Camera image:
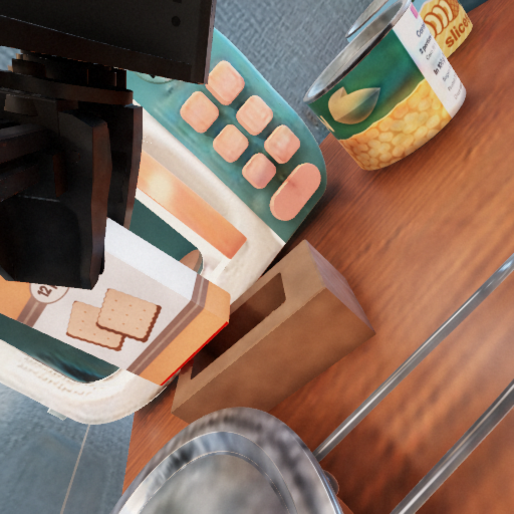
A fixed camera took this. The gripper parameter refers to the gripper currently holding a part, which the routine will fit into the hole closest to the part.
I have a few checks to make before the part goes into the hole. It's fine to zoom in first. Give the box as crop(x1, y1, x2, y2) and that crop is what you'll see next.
crop(50, 200, 350, 500)
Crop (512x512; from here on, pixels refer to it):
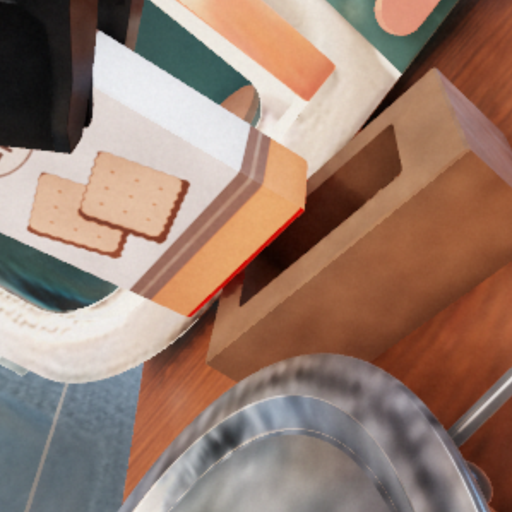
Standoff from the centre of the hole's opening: 4.2 mm
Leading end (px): (249, 242)
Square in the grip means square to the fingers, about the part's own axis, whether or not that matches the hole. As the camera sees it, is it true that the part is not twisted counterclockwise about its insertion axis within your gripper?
Yes
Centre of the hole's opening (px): (316, 214)
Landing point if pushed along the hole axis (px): (262, 251)
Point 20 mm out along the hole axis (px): (250, 163)
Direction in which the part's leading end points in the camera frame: [0.77, 0.54, 0.36]
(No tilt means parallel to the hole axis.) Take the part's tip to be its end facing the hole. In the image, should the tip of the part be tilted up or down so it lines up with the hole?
down
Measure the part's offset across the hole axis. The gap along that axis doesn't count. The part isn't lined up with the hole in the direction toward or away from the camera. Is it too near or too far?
Too far
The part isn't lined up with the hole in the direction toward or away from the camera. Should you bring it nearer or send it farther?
Nearer
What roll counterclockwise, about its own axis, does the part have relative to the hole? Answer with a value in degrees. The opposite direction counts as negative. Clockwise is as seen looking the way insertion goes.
-5
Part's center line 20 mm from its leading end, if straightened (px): (184, 196)
